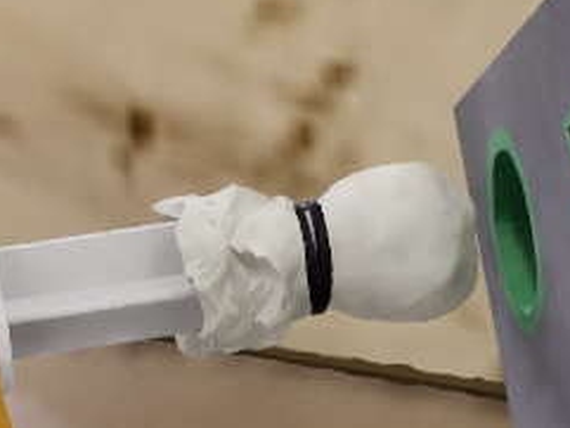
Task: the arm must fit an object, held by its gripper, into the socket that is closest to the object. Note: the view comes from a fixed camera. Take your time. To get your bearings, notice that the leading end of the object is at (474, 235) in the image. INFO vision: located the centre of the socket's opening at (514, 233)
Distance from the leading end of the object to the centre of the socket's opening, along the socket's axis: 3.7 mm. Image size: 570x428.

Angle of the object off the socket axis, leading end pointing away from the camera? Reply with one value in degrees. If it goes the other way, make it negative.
0
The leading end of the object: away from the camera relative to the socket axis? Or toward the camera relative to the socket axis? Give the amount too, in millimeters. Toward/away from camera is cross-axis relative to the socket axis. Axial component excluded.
5.6 mm away
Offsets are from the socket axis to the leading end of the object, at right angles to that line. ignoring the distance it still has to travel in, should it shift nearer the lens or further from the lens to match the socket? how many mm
nearer the lens, 5.6 mm
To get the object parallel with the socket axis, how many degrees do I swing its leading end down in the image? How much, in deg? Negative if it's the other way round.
0
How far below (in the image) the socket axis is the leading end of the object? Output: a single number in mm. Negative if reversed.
-0.5
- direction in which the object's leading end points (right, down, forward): [0.97, -0.14, 0.18]
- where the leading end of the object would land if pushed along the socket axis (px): (504, 231)
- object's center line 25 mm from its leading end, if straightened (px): (270, 267)
